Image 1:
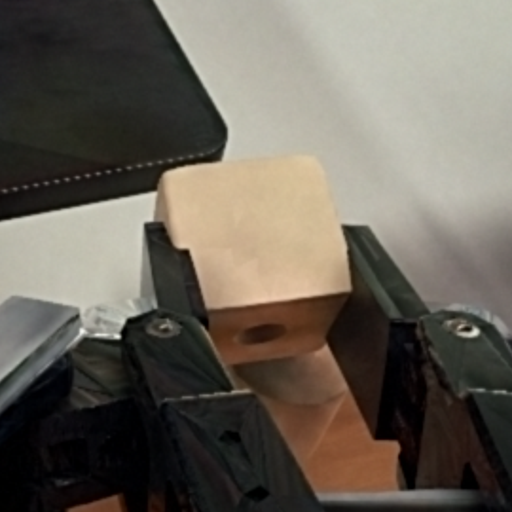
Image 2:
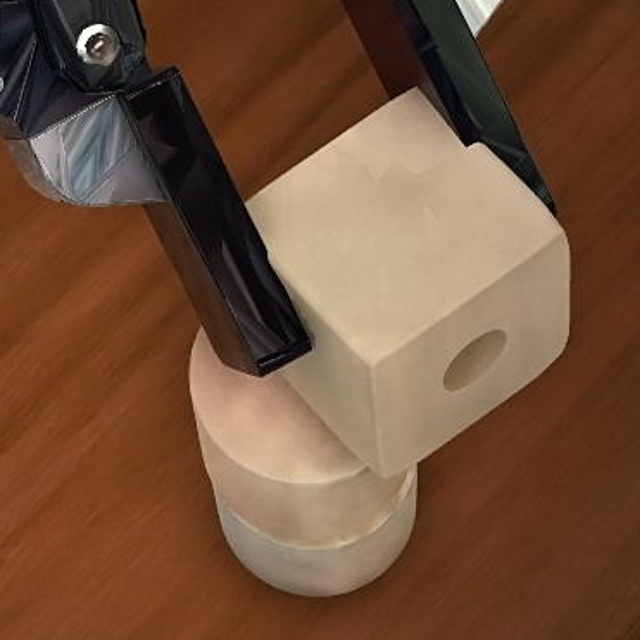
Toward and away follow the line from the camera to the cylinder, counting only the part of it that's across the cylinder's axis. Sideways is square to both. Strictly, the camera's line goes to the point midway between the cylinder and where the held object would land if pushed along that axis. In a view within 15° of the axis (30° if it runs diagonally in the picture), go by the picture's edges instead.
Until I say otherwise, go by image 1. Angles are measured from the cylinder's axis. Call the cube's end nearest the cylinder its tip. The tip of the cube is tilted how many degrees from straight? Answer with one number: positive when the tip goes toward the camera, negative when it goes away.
-13.2°

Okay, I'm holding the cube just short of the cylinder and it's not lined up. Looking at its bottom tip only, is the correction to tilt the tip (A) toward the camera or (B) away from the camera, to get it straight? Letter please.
A

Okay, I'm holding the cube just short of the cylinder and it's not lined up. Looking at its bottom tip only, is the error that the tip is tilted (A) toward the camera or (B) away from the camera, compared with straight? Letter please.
B

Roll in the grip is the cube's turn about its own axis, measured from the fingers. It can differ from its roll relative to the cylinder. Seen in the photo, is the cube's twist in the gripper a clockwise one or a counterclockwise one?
It's a counterclockwise twist.

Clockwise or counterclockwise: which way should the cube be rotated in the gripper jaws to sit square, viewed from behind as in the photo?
Clockwise

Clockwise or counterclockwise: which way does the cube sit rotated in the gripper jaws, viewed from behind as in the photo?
Counterclockwise

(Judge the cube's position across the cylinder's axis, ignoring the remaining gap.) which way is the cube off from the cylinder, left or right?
left

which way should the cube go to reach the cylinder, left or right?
right
